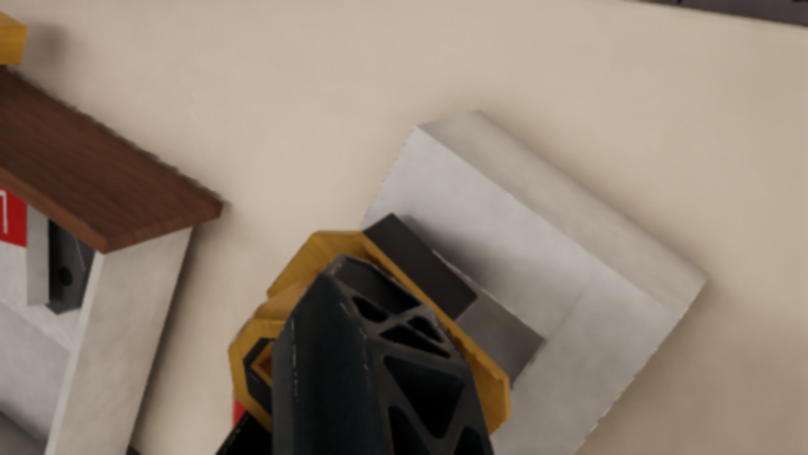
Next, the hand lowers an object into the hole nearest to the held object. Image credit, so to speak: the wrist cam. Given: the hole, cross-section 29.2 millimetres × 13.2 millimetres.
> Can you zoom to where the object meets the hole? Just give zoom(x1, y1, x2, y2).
zoom(300, 85, 670, 455)
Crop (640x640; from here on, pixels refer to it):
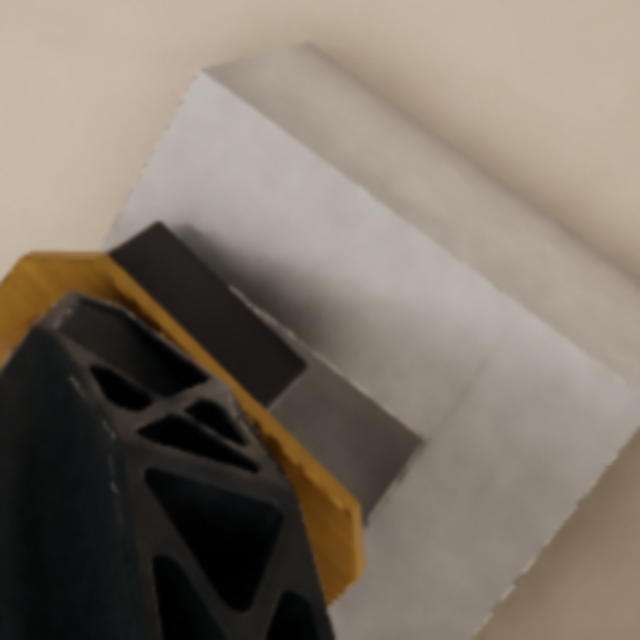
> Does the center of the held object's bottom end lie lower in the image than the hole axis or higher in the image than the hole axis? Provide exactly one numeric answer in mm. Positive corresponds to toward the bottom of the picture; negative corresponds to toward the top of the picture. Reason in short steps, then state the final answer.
Leading end at [212, 316], hole at [299, 407]
Gap along the axis ≈ 3.9 mm
Pushed straight in, it lands at [226, 308]
Its miss has a component of 87.6 px toward the top of the picture
Scale that way ≈ 7.74 px/mm
Offset = 87.6 / 7.74 = 11.3 mm
Answer: -11.3
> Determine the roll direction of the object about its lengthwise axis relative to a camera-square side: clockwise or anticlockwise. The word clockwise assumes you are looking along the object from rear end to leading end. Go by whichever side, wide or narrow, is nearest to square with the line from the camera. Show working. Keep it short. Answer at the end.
Across its leading end, its midline runs from [137, 242] to [288, 390]
Square to the camera, that would run from [146, 232] to [278, 399]
So it's rolled about 8° anticlockwise
Answer: Anticlockwise
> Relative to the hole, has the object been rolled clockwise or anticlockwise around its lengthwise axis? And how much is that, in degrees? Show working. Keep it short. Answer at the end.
Across its leading end, its midline runs from [137, 242] to [288, 390]
Matched to the hole, that would run from [128, 255] to [298, 378]
So it's rolled about 10° clockwise
Answer: Clockwise, 10°
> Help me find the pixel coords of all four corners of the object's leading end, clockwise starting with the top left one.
[160, 214], [314, 364], [264, 416], [114, 269]
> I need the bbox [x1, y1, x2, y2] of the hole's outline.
[180, 290, 426, 524]
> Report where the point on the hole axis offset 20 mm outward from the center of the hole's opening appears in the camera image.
[229, 459]
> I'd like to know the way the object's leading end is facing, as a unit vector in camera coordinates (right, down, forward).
[0.41, -0.27, 0.87]
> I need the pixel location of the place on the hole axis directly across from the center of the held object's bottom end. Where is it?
[286, 416]
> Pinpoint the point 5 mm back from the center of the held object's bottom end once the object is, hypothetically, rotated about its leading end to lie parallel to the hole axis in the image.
[194, 326]
